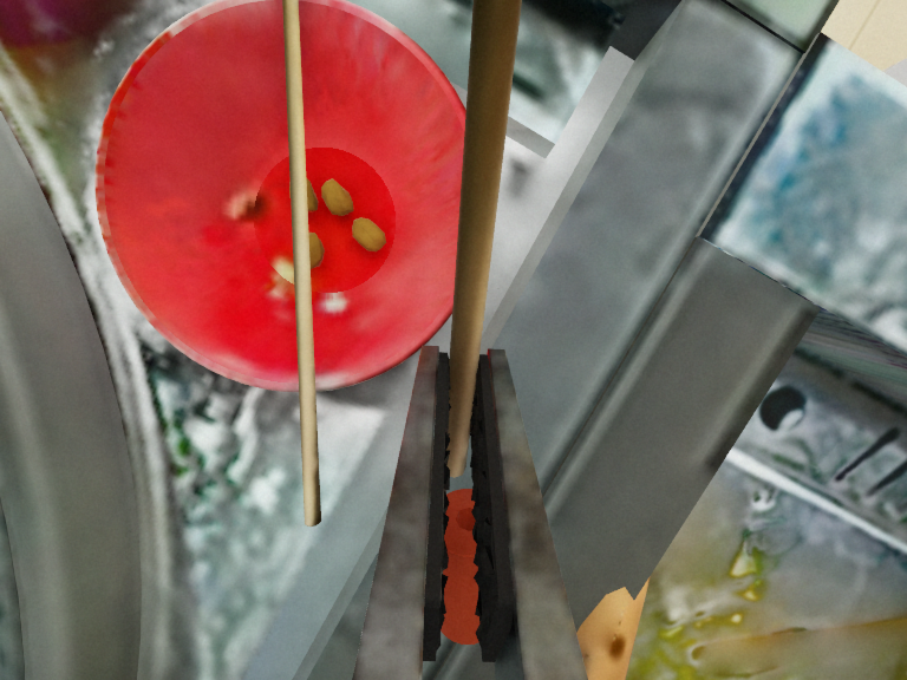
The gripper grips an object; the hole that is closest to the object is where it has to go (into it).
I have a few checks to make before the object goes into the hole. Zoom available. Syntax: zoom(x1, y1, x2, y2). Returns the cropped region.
zoom(330, 360, 550, 580)
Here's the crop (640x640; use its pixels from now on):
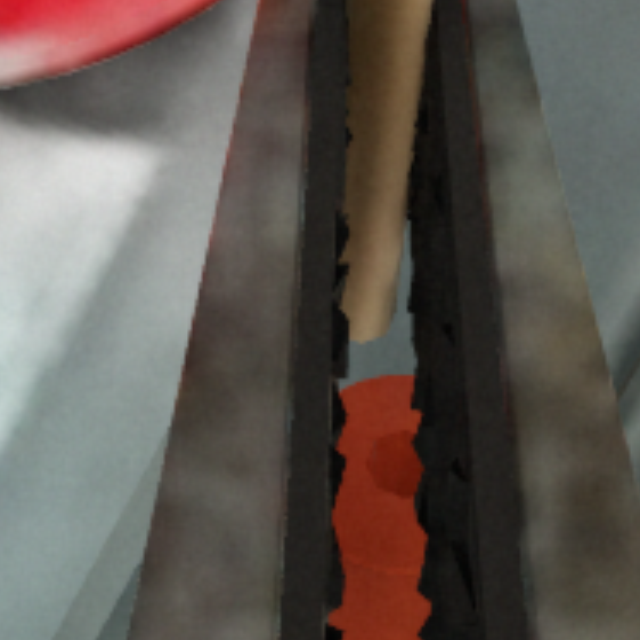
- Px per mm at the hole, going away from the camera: 8.9
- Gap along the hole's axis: 11 mm
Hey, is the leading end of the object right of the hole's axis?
No
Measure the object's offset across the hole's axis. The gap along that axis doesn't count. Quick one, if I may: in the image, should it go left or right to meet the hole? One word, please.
right
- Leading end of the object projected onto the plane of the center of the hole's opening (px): (359, 402)
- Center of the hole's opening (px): (404, 463)
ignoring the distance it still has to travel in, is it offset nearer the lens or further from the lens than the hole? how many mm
further from the lens, 7 mm
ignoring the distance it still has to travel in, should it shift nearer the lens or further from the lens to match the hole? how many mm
nearer the lens, 7 mm
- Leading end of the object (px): (360, 319)
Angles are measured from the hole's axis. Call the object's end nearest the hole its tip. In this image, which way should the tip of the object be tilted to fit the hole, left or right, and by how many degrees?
Right, 3 degrees
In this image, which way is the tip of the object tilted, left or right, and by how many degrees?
Left, 3 degrees
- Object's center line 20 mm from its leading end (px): (372, 185)
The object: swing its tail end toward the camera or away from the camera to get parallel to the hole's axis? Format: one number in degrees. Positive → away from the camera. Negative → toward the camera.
11
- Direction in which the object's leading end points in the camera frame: [-0.05, 0.79, 0.61]
